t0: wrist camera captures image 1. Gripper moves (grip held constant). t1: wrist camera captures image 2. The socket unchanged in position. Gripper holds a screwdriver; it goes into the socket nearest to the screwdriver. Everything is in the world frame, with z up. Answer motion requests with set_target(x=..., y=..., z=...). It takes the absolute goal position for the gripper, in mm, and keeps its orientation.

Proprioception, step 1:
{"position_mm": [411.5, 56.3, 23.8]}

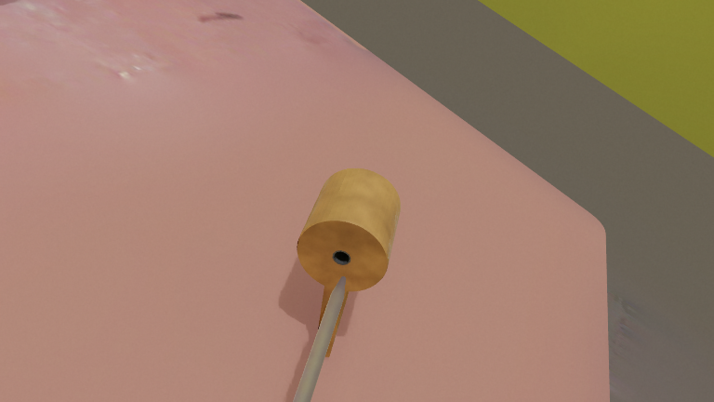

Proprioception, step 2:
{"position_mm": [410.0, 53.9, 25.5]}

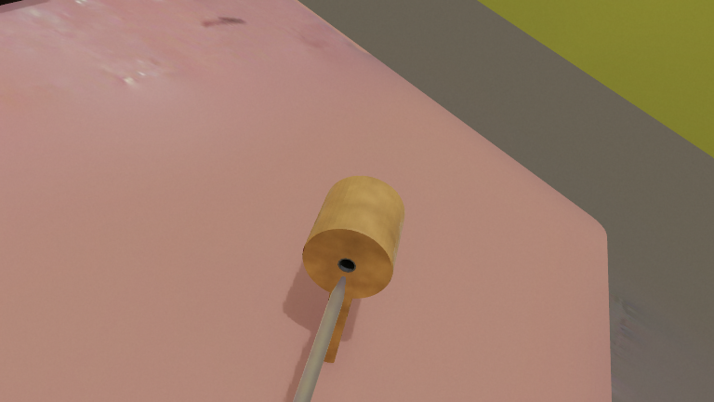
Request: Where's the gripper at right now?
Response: [410.0, 53.9, 25.5]

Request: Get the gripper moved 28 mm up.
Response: set_target(x=410.0, y=53.9, z=53.5)
